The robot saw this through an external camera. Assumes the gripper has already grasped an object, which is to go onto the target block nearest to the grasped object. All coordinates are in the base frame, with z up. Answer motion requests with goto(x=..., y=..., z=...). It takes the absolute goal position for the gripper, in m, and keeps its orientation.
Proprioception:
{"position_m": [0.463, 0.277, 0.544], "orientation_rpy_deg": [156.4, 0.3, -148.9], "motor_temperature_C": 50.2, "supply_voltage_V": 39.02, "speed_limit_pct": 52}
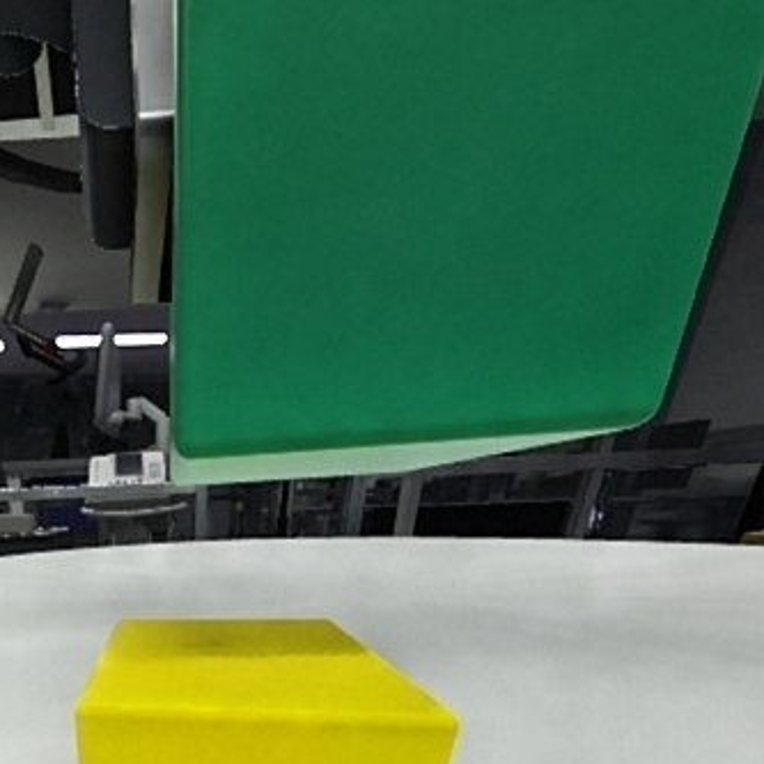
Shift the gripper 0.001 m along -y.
goto(x=0.463, y=0.276, z=0.544)
